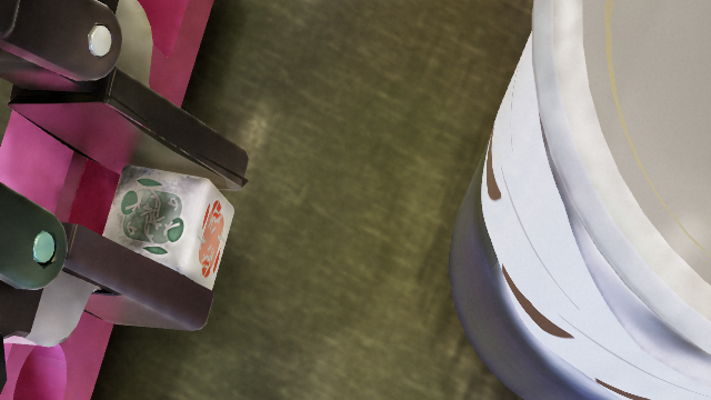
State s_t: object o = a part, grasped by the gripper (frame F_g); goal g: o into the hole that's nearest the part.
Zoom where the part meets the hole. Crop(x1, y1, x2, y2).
crop(0, 40, 350, 390)
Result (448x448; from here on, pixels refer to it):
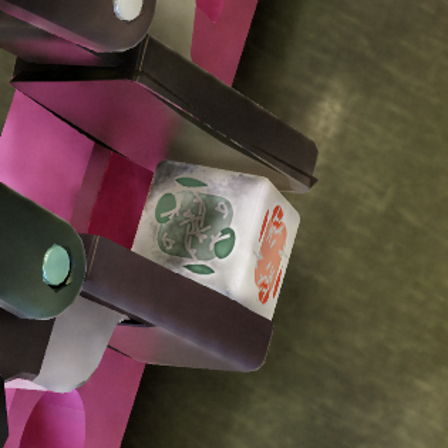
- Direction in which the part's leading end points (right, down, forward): [-0.94, -0.18, 0.28]
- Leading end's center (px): [157, 233]
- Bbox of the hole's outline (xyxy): [85, 105, 178, 274]
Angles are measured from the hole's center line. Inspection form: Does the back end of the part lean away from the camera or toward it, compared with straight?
The back end leans 5° away from the camera.
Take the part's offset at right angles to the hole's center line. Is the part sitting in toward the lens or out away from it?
in
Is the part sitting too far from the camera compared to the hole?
No
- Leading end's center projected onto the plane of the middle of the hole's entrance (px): [99, 222]
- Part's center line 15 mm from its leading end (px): [267, 256]
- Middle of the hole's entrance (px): [133, 190]
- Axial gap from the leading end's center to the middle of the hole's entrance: 8.5 mm
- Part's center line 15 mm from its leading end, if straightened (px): [264, 255]
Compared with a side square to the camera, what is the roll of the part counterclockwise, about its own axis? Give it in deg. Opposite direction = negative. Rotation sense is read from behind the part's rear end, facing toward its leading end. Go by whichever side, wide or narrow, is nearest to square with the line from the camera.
-13
